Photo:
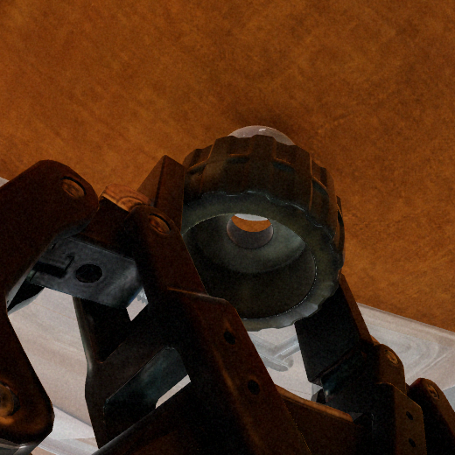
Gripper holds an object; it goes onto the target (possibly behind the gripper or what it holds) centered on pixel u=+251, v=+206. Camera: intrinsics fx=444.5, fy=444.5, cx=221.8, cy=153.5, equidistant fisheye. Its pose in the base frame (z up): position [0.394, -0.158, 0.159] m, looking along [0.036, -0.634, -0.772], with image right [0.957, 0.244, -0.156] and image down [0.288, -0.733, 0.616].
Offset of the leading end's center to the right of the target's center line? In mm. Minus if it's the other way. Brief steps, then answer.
Leading end at (252, 212), target at (251, 206)
Gap along the axis ≈ 5.9 mm
Pushed straight on, it lands at (254, 200)
Its miss has a component of 1.7 px to the right
Scale that way ≈ 2.82 px/mm
Offset = 1.7 / 2.82 = 0.6 mm
So: +0.6

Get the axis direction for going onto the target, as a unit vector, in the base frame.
[0.00, 0.00, -1.00]

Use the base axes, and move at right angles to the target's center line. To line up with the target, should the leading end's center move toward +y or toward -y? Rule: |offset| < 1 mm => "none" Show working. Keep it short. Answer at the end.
Move to the right ≈ -0.6 mm, along [0.98, 0.19, 0.00]
Move away from the viewer ≈ 2.8 mm, along [0.19, -0.98, 0.00]
y: -0.6 × 0.19 + 2.8 × -0.98 = -2.9 mm
So: -y

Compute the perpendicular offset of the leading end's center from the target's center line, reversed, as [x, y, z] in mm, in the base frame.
[-0.1, -2.8, 0.0]

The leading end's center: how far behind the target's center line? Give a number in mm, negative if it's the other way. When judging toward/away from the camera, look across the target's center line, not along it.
-2.8

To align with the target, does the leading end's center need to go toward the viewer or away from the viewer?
Away

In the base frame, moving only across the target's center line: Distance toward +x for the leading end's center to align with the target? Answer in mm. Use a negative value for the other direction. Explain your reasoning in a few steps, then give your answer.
Move to the right ≈ -0.6 mm, along [0.98, 0.19, 0.00]
Move away from the viewer ≈ 2.8 mm, along [0.19, -0.98, 0.00]
x: -0.6 × 0.98 + 2.8 × 0.19 = -0.1 mm
So: -0.1

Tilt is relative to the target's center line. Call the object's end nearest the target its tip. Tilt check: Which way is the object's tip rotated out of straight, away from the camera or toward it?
The tip is rotated 10° away from the camera.

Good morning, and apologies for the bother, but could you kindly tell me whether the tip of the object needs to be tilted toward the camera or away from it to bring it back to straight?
Toward

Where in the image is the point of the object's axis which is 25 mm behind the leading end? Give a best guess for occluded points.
(244, 261)

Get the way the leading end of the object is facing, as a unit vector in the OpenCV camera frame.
[0.14, -0.47, 0.87]

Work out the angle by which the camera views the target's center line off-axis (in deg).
45°

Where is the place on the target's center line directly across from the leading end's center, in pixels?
(249, 218)

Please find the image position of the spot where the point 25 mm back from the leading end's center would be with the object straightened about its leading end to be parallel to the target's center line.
(243, 271)

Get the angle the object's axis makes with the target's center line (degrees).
10°
